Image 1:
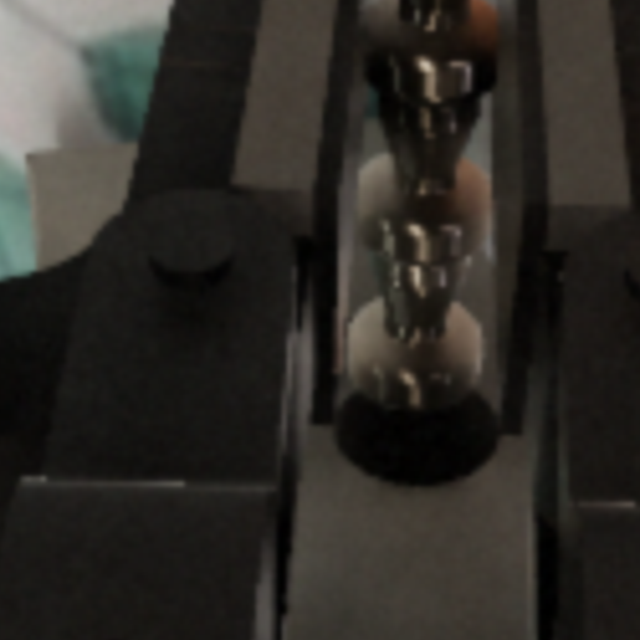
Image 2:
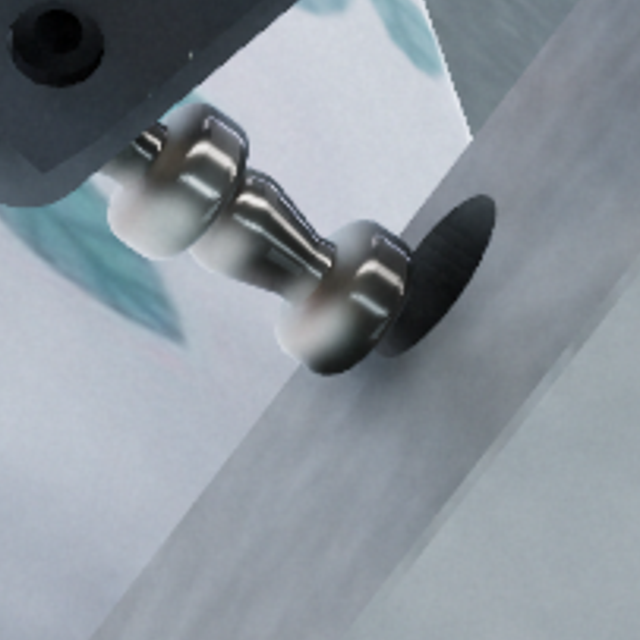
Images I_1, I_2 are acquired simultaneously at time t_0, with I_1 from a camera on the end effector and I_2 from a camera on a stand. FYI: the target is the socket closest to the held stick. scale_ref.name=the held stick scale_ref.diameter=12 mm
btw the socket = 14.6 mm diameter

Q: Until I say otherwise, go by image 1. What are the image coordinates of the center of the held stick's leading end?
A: [413, 375]

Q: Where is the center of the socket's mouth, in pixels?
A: [417, 428]

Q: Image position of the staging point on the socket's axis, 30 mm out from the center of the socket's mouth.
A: [429, 140]

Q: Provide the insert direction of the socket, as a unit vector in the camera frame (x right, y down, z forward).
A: [-0.05, 0.84, 0.54]

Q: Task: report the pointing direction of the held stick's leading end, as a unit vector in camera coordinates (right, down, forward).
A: [-0.06, 0.83, 0.55]

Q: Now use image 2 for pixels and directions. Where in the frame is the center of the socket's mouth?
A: [434, 276]

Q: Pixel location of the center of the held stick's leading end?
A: [374, 318]

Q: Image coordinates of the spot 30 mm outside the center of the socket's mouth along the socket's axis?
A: [111, 54]

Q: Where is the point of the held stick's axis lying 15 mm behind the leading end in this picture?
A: [216, 207]

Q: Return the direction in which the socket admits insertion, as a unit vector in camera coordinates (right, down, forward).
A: [0.77, 0.54, 0.33]

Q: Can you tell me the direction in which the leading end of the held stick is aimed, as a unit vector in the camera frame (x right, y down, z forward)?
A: [0.77, 0.55, 0.32]

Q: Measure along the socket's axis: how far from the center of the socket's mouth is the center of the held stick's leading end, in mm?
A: 1.4 mm

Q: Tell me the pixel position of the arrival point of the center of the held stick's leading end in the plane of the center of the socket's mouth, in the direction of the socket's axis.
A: [389, 328]

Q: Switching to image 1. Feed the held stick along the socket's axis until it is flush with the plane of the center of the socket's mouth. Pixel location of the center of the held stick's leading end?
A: [412, 387]

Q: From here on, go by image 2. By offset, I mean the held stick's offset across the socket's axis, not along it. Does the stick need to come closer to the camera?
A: Yes.

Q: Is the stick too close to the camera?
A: No.

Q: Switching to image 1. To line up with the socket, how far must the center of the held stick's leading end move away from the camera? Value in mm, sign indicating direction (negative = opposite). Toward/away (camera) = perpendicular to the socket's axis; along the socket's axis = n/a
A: -5.3

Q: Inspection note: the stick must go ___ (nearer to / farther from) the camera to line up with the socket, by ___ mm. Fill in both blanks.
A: Nearer to, 5.3 mm
